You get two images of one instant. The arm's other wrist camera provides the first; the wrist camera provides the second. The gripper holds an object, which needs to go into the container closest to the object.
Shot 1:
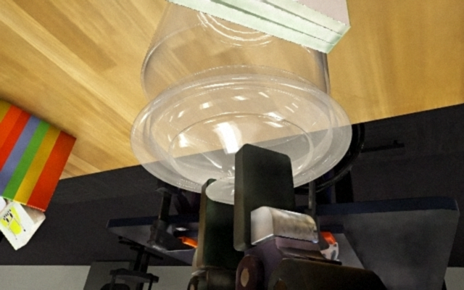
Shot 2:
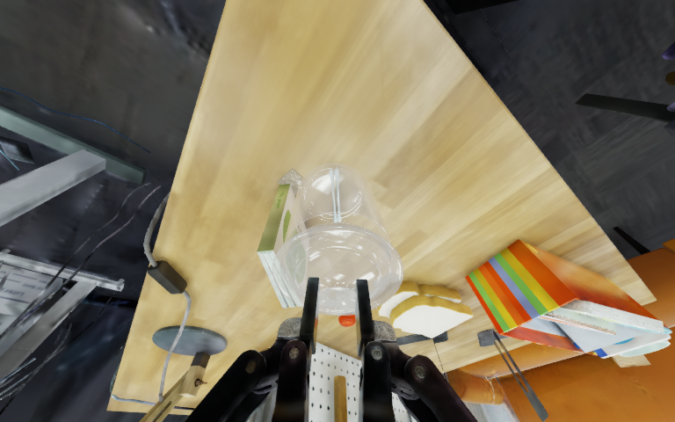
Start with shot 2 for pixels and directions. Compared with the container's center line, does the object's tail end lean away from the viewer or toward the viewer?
Toward
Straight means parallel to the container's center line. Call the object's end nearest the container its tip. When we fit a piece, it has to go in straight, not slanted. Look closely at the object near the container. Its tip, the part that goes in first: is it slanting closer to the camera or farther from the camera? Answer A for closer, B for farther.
B
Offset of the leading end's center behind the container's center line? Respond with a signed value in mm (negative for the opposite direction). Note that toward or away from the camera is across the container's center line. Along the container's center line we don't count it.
-5
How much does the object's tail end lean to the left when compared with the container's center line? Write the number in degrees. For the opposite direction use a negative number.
3.4
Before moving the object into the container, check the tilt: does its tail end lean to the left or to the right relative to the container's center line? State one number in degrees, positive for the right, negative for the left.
-3.4
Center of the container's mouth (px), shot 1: [233, 100]
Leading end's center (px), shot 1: [239, 132]
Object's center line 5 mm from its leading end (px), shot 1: [240, 141]
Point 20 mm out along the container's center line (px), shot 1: [229, 134]
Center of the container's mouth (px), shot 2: [337, 253]
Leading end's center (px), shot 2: [337, 266]
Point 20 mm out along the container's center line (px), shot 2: [338, 273]
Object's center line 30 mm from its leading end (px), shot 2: [337, 301]
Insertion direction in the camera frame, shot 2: [-0.04, -0.62, 0.79]
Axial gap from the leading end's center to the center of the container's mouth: 17 mm
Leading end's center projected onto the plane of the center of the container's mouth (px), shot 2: [337, 249]
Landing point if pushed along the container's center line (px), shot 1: [243, 103]
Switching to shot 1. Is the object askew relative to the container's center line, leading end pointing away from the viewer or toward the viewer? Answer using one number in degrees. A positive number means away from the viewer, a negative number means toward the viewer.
1.2
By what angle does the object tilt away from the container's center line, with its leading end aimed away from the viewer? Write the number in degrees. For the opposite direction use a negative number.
1.2
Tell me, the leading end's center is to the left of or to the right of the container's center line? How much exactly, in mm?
Right, 5 mm
